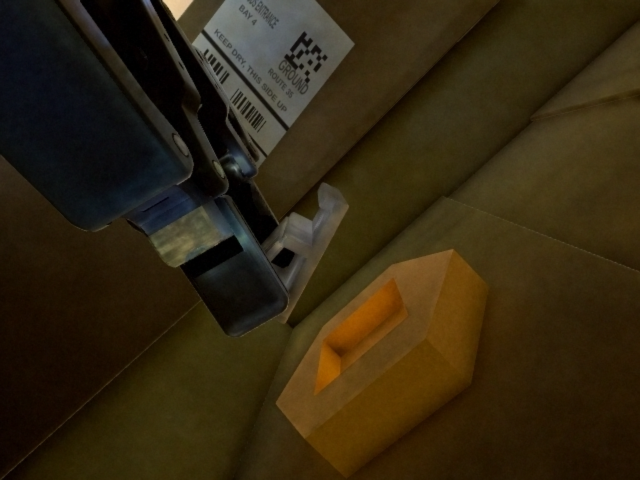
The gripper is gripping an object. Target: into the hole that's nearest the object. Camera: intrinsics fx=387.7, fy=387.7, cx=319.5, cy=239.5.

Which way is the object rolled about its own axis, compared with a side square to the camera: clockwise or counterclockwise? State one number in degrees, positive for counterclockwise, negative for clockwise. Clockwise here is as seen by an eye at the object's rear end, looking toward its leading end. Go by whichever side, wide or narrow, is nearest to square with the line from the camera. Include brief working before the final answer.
Across its leading end, its midline runs from (288, 299) to (344, 196)
Square to the camera, that would run from (288, 303) to (342, 196)
So it's rolled about 13° clockwise
=> -13
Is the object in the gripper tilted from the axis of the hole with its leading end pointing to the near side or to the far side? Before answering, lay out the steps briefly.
If it were straight, the object would be seen about 85° from end-on
It's seen about 83° from end-on
Its rear end leans 85 - 83 = 2° to the near side, so its leading end points to the far side
=> Far side
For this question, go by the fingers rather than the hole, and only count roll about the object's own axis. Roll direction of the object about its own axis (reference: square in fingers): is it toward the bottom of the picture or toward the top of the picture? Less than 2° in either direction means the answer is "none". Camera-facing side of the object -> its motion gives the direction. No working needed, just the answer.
none
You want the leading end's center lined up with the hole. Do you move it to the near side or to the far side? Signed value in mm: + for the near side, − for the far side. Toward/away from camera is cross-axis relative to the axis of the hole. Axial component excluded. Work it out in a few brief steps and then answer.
Leading end at (315, 249), hole at (358, 329)
Gap along the axis ≈ 35.1 mm
Pushed straight in, it lands at (384, 318)
Its miss has a component of 10.9 px to the near side
Scale that way ≈ 0.87 px/mm
Offset = 10.9 / 0.87 = 12.5 mm
=> -12.5
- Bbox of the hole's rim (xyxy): [313, 277, 408, 396]
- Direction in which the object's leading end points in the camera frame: [0.88, 0.45, 0.12]
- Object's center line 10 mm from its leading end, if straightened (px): (295, 229)
